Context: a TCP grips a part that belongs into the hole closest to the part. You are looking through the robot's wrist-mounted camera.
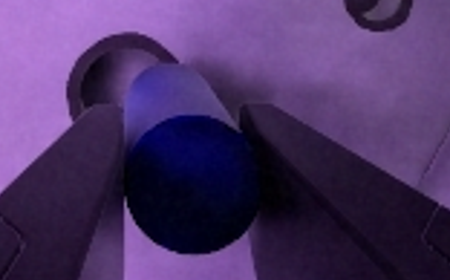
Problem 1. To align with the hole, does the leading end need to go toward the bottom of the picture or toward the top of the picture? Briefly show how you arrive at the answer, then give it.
Leading end at (169,107), hole at (127,94)
Gap along the axis ≈ 5.4 mm
Pushed straight in, it lands at (165,100)
Its miss has a component of 5.6 px toward the bottom of the picture
Scale that way ≈ 5.49 px/mm
Offset = 5.6 / 5.49 = 1.0 mm
Answer: up
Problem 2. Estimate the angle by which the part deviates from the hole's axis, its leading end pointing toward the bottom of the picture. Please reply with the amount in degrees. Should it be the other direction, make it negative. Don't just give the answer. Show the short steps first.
Leading end at (169,107)
30 mm back along its center line: (180,145)
If it were straight, that would be at (196,164)
The difference has a component of 18.5 px toward the top of the picture
At about 7.23 px/mm, that's 18.5 / 7.23 = 2.6 mm
Its rear end leans asin(2.6 / 30) = 5° that way, so its leading end points toward the bottom of the picture
Answer: 5
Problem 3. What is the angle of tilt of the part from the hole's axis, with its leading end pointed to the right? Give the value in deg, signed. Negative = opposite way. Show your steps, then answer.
Leading end at (169,107)
30 mm back along its center line: (180,145)
If it were straight, that would be at (196,164)
The difference has a component of 15.9 px to the left
At about 7.26 px/mm, that's 15.9 / 7.26 = 2.2 mm
Its rear end leans asin(2.2 / 30) = 4° that way, so its leading end points to the right
Answer: 4
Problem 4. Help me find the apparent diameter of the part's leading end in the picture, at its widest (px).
92 px
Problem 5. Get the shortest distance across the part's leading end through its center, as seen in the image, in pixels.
90 px
